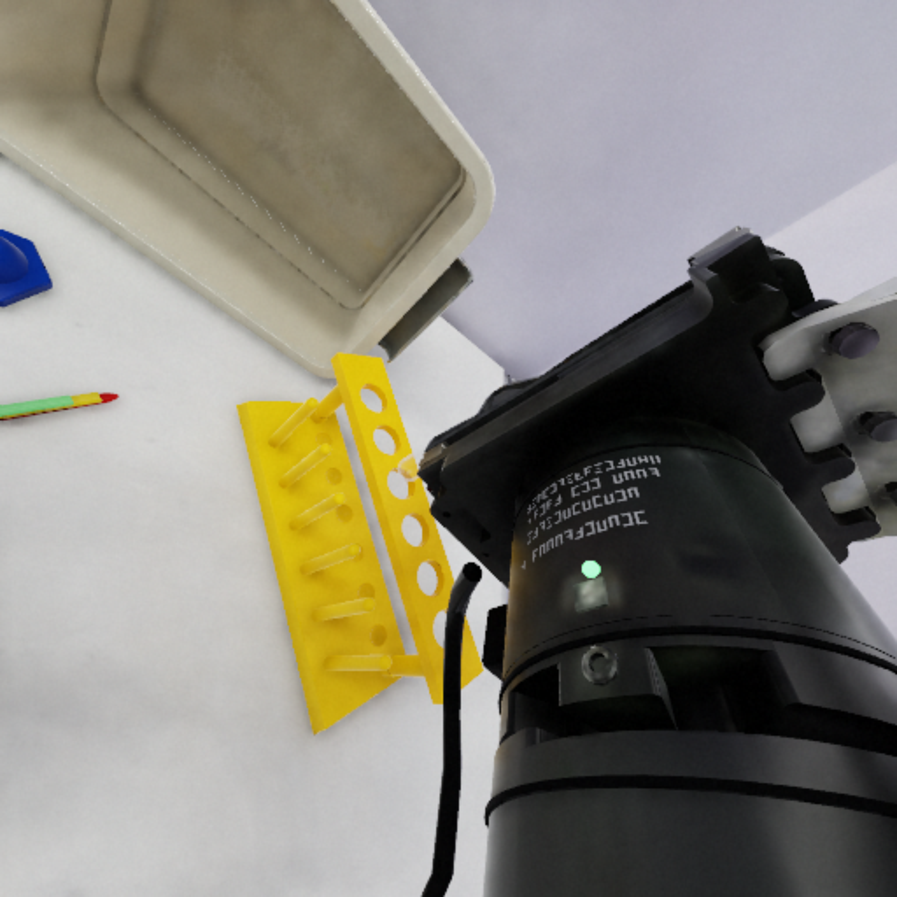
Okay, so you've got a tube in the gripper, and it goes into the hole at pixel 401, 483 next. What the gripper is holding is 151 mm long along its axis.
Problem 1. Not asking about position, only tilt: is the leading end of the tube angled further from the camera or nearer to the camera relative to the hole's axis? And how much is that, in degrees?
Unclear from this view: somewhere between 28.0 degrees nearer and 0.0 degrees. I'd look again from closer, or from another side.

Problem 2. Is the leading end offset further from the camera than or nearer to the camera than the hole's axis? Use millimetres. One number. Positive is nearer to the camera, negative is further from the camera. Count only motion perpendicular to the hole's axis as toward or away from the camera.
11.2

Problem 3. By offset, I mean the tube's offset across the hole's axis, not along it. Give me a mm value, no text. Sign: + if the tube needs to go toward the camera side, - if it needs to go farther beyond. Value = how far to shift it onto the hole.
-11.2
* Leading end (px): (401, 474)
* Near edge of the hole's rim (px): (390, 489)
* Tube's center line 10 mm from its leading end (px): (412, 467)
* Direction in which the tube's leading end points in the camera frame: [-0.74, 0.44, 0.51]
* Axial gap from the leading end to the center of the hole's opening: 16.7 mm
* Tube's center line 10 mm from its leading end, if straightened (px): (411, 468)
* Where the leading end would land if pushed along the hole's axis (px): (386, 482)
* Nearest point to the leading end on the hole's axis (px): (416, 475)
